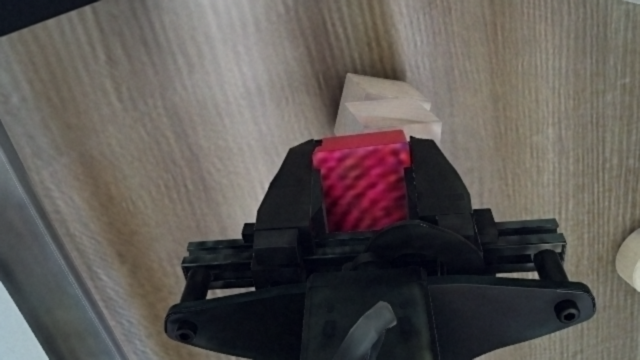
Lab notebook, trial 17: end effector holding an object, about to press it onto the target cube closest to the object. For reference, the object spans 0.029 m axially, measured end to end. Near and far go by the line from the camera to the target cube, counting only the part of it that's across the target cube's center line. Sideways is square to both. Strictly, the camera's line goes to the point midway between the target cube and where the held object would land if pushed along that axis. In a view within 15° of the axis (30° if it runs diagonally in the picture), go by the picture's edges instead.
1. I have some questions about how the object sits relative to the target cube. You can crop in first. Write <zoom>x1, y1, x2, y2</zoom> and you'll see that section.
<zoom>170, 20, 510, 360</zoom>
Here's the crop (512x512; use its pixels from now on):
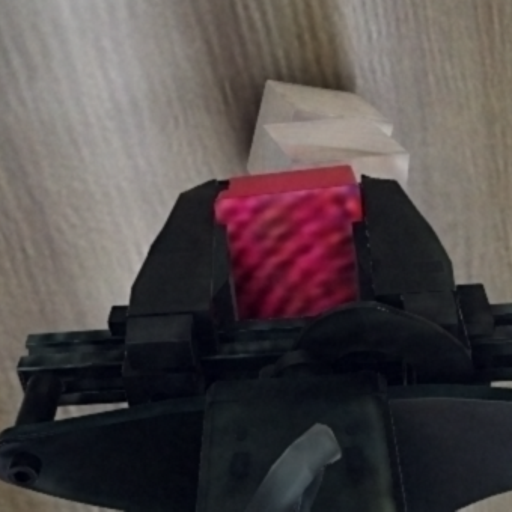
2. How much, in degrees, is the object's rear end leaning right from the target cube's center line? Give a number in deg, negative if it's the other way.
-6.2
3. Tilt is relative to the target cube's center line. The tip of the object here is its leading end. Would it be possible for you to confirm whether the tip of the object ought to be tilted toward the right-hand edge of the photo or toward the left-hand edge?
It ought to be tilted toward the left-hand edge.
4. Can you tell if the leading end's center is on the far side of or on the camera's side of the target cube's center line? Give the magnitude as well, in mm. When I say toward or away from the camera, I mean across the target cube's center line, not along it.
Camera's side, 12.8 mm
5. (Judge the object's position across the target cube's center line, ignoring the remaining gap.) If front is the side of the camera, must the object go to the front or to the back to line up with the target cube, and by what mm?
To the back, 12.8 mm.
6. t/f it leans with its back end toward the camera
true
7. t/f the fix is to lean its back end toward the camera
false
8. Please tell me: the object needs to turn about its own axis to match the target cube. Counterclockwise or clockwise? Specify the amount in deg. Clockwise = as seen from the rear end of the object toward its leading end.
Clockwise, 5.9°
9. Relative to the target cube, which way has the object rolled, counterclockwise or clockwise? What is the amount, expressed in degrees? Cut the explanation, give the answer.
Counterclockwise, 5.9°
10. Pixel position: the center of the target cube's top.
(349, 213)
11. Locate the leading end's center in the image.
(295, 232)
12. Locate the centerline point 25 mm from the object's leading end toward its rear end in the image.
(294, 259)
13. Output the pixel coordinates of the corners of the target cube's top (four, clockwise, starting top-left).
(293, 163), (411, 152), (402, 260), (290, 272)
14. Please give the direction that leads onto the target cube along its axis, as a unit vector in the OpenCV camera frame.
[-0.22, -0.43, 0.88]
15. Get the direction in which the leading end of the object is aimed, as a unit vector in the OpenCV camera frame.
[0.09, -0.23, 0.97]
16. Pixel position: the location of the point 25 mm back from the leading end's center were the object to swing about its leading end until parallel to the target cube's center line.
(330, 283)
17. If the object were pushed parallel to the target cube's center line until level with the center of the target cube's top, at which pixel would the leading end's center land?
(280, 210)
